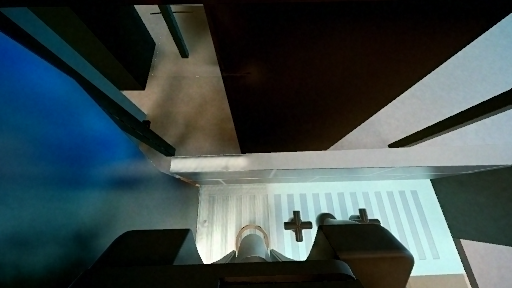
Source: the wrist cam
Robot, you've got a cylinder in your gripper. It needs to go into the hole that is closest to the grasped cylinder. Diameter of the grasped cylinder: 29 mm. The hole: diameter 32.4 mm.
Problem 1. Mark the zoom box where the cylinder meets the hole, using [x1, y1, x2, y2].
[210, 188, 310, 288]
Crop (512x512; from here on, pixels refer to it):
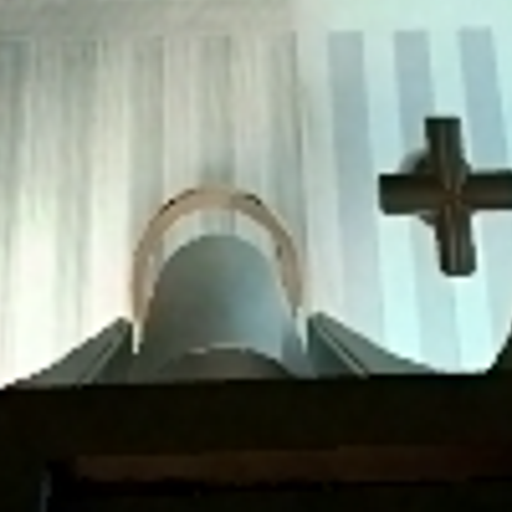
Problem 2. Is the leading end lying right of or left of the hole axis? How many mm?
right, 0.1 mm
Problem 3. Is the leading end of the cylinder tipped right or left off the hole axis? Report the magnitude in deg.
right, 0.2°
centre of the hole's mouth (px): (216, 284)
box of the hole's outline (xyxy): [146, 207, 284, 365]
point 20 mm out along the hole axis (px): (217, 303)
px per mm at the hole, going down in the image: 4.9
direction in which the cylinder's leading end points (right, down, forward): [-0.03, 0.34, 0.94]
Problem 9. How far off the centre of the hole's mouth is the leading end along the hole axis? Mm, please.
Hard to tell when looking along the axis: roughly 12 to 37 mm. A look from the side would help.
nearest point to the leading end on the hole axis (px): (217, 300)
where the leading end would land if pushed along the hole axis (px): (216, 292)
